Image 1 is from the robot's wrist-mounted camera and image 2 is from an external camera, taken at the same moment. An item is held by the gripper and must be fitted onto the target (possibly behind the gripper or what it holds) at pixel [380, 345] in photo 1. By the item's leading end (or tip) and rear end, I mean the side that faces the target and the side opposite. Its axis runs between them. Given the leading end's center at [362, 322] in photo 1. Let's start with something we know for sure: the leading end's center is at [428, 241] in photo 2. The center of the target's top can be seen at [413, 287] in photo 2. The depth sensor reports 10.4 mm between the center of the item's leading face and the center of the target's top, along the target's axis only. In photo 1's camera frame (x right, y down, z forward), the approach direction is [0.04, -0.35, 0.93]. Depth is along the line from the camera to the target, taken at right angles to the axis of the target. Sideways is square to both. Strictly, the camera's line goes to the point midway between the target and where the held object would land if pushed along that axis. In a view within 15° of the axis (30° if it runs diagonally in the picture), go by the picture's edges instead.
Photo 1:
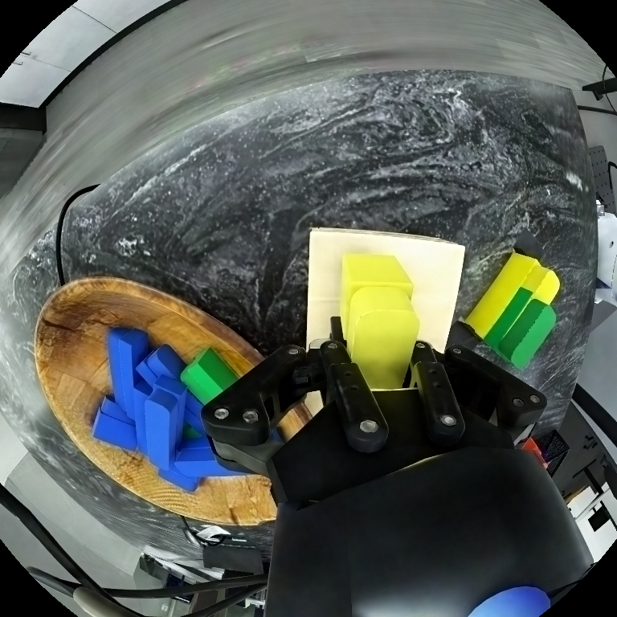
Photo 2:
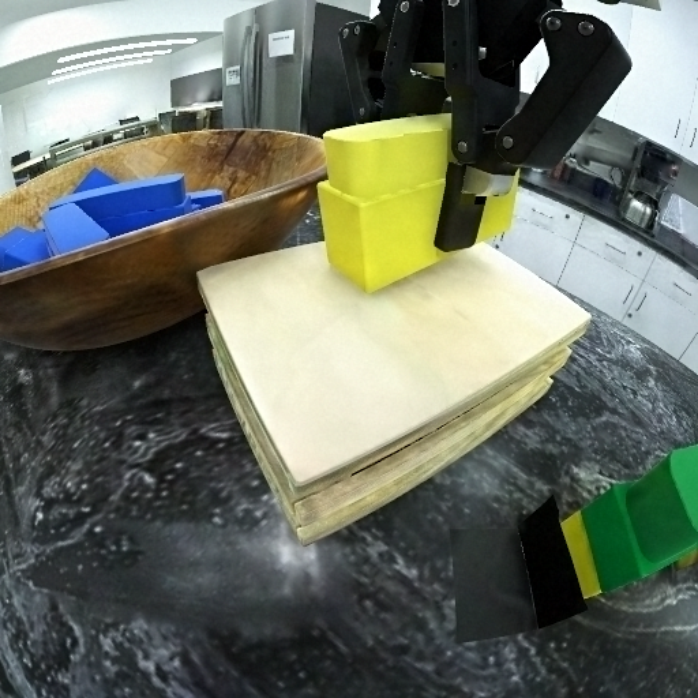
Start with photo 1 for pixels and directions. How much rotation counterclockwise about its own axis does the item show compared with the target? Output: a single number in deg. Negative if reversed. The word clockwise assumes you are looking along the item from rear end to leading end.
2
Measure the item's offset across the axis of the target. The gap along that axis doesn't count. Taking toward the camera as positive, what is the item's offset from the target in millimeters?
28.8 mm
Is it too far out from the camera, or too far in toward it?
Too far in toward the camera, 28.8 mm.
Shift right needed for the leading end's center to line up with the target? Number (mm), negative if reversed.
5.7
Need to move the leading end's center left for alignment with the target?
No
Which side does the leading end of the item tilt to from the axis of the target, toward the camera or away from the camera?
Toward
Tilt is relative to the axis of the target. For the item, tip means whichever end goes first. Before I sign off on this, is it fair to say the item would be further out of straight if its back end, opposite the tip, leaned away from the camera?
Yes
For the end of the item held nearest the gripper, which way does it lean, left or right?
left
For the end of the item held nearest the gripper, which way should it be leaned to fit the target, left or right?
right
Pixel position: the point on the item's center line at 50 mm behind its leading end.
[373, 376]
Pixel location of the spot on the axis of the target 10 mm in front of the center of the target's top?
[383, 352]
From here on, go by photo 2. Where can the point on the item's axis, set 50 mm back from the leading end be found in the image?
[432, 140]
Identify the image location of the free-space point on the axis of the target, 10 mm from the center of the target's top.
[417, 266]
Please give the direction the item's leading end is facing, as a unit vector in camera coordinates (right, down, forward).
[0.09, 0.67, 0.74]
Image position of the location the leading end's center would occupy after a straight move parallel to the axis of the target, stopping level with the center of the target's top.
[424, 259]
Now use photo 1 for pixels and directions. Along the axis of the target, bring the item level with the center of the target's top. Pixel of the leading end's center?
[360, 316]
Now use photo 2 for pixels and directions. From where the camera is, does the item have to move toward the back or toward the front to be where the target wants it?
front
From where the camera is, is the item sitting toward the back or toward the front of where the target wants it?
back
